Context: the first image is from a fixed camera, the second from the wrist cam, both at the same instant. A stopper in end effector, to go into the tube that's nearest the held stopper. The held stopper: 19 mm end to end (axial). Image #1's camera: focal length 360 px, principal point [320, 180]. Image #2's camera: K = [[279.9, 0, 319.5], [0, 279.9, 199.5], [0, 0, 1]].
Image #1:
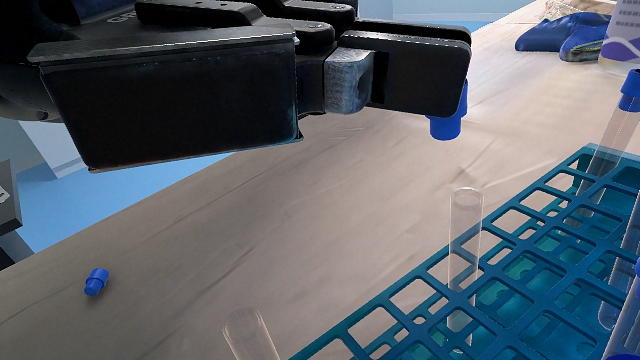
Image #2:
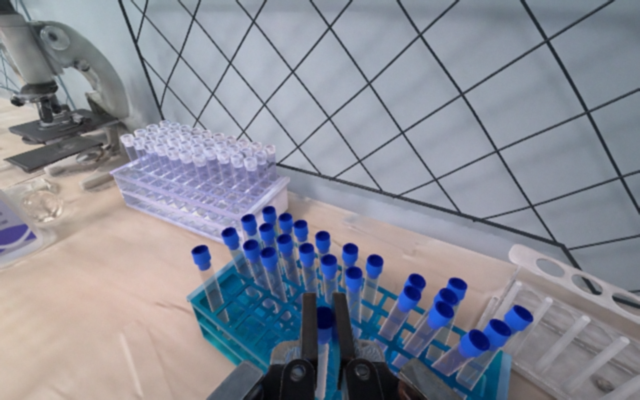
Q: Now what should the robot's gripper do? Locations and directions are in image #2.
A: Shift the stopper 1 mm to the left and 8 mm away from the viewer. Then push it straight in.

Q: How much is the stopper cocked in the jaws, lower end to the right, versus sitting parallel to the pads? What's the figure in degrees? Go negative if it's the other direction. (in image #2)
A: 1

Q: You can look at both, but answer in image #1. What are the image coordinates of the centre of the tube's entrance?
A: [466, 196]

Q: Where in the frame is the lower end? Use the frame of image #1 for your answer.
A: [445, 134]

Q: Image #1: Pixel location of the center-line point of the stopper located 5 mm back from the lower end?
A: [445, 121]

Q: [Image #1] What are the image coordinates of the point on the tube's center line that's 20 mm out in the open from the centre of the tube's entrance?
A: [469, 150]

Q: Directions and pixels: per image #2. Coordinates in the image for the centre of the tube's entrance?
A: [319, 346]

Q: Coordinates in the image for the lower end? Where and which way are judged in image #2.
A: [322, 336]

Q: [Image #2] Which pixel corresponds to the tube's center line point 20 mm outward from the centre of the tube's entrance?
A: [320, 329]

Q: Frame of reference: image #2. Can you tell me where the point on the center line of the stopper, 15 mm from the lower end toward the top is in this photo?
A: [323, 321]

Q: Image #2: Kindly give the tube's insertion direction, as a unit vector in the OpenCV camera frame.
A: [-0.02, 0.81, 0.59]

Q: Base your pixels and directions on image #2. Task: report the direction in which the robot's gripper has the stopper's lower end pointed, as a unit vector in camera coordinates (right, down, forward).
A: [-0.03, 0.81, 0.58]

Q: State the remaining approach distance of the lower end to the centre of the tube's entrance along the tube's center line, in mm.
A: 27 mm

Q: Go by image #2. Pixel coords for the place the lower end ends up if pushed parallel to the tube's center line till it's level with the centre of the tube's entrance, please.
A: [320, 359]

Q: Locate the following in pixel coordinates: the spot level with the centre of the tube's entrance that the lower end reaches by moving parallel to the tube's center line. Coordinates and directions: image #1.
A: [444, 196]
